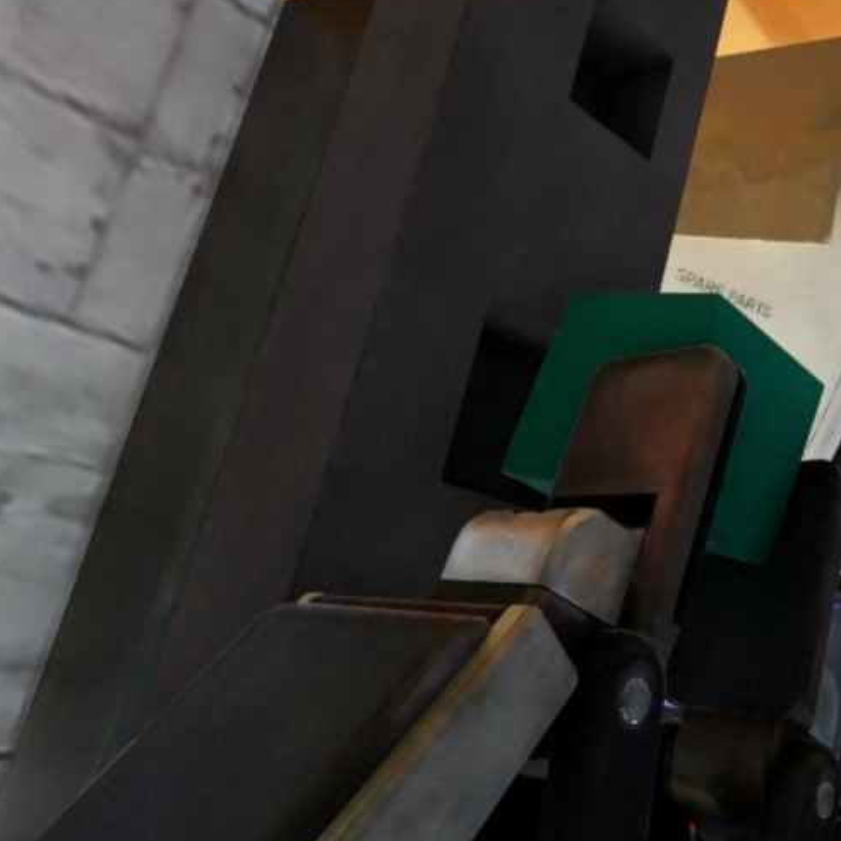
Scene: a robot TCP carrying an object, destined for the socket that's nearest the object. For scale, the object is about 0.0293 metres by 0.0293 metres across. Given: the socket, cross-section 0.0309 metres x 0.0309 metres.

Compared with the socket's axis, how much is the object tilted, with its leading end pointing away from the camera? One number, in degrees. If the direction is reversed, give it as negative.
+1.1
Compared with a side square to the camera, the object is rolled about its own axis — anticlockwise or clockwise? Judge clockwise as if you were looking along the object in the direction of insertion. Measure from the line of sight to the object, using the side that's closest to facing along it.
clockwise
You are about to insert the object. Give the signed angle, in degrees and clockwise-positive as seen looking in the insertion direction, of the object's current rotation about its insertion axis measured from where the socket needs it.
+5.7°
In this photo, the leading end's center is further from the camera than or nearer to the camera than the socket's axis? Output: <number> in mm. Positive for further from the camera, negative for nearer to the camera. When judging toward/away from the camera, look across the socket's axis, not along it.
-0.1
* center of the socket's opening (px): (538, 415)
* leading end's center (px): (599, 417)
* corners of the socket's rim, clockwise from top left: (491, 294), (619, 360), (579, 524), (439, 481)
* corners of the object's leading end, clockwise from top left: (569, 289), (683, 372), (625, 532), (497, 471)
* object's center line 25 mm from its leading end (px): (721, 434)
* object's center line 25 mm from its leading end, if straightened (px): (724, 422)
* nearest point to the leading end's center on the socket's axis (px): (599, 418)
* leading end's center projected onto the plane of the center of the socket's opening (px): (537, 414)
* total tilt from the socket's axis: 4.0°
